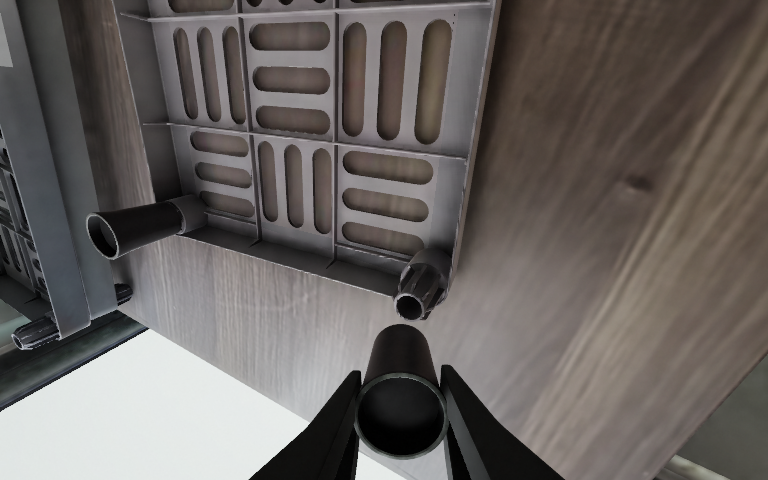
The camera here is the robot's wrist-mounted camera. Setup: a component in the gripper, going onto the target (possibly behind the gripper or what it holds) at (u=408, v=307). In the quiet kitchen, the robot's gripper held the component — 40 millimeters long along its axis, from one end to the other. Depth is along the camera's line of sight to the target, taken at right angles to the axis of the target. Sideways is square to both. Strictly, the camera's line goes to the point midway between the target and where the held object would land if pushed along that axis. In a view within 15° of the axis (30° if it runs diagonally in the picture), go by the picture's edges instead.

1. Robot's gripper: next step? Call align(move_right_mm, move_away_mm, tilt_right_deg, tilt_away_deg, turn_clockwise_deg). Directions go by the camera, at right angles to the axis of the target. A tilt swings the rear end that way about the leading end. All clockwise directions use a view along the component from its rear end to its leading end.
align(-5.9, -11.0, -13, 19, 0)

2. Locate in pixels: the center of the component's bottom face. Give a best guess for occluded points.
(400,348)

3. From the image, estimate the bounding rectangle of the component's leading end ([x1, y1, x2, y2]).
[373, 322, 428, 374]

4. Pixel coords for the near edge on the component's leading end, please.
(412,325)

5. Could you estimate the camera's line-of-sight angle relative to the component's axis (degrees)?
28 deg

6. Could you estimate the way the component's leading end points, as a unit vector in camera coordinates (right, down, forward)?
[0.05, -0.16, 0.99]

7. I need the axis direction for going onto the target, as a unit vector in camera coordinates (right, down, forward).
[0.39, -0.33, 0.86]

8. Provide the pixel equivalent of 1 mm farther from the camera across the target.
1.9

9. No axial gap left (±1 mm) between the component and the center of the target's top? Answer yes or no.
No

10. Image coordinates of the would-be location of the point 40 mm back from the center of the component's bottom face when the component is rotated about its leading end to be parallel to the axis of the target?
(354,431)

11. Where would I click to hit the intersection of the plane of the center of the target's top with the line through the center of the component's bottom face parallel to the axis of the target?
(409,332)
